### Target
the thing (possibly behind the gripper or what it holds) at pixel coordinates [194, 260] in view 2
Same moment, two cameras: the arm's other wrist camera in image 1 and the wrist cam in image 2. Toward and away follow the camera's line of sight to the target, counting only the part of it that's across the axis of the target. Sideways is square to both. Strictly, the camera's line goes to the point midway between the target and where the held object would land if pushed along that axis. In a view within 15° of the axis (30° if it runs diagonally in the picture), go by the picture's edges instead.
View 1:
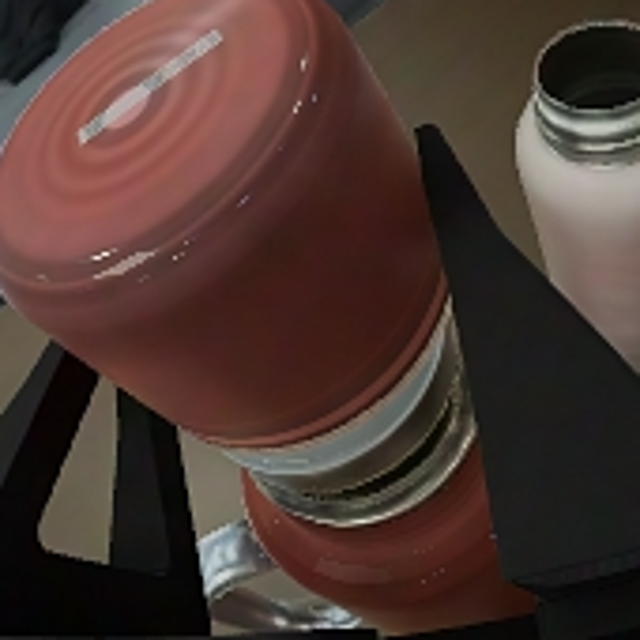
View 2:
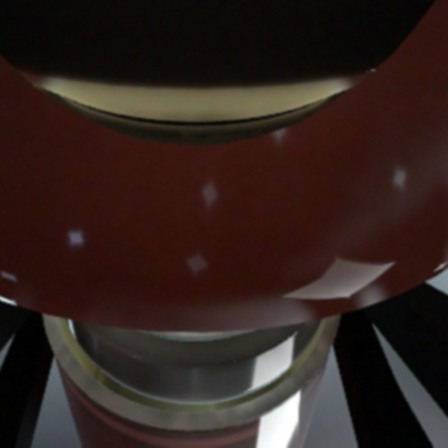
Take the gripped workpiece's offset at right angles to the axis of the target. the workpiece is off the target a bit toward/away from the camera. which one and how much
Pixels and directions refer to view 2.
away, 6.3 mm

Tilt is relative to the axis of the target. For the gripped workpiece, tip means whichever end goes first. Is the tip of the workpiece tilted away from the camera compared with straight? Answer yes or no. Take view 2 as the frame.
yes

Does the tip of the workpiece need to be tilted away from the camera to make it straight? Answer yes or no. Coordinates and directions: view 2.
no
